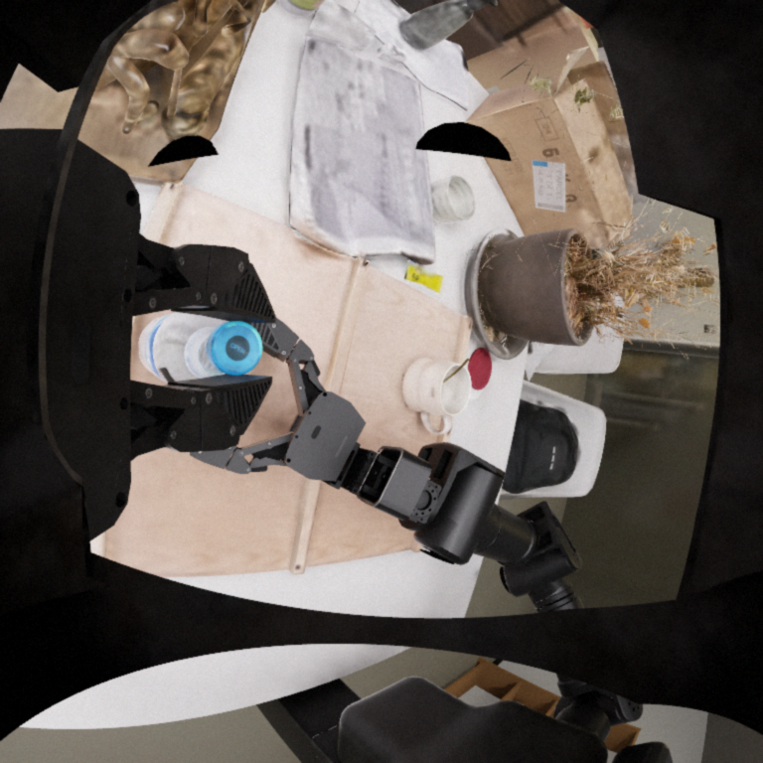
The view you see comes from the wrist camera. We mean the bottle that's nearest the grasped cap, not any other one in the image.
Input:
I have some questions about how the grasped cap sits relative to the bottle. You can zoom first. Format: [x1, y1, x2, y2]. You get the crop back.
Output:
[170, 290, 280, 400]
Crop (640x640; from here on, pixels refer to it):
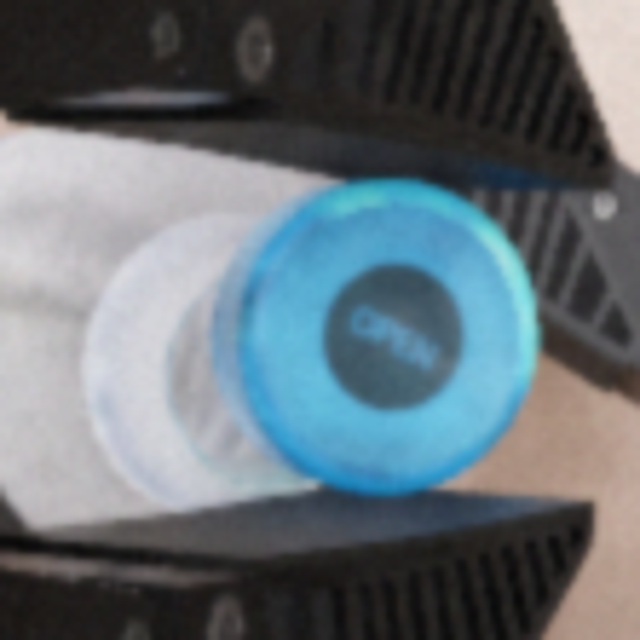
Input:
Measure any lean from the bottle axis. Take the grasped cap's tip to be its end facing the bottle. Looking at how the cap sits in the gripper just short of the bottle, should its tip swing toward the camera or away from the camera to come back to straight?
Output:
Its tip should swing 6.7° toward the camera.
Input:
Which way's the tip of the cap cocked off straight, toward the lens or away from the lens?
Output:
Away
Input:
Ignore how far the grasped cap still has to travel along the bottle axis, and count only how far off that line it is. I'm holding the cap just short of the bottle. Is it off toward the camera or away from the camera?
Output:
It's off away from the camera.
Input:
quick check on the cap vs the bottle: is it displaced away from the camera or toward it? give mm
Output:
away from the camera, 7.4 mm
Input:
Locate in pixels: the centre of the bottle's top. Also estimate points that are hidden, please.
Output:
(271, 374)
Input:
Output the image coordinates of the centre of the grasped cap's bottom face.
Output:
(356, 333)
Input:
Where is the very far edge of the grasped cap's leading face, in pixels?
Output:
(497, 353)
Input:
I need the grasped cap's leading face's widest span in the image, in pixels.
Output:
304 px
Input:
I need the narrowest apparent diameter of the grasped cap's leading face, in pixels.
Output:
286 px
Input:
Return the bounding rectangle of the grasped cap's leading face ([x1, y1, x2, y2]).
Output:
[210, 182, 498, 485]
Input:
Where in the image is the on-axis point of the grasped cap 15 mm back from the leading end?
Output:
(389, 337)
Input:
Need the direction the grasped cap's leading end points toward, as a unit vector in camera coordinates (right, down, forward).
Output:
[-0.58, -0.10, 0.81]
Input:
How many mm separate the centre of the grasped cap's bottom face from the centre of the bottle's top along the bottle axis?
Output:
3.9 mm
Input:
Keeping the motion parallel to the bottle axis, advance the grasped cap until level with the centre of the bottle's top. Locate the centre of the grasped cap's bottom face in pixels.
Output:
(344, 332)
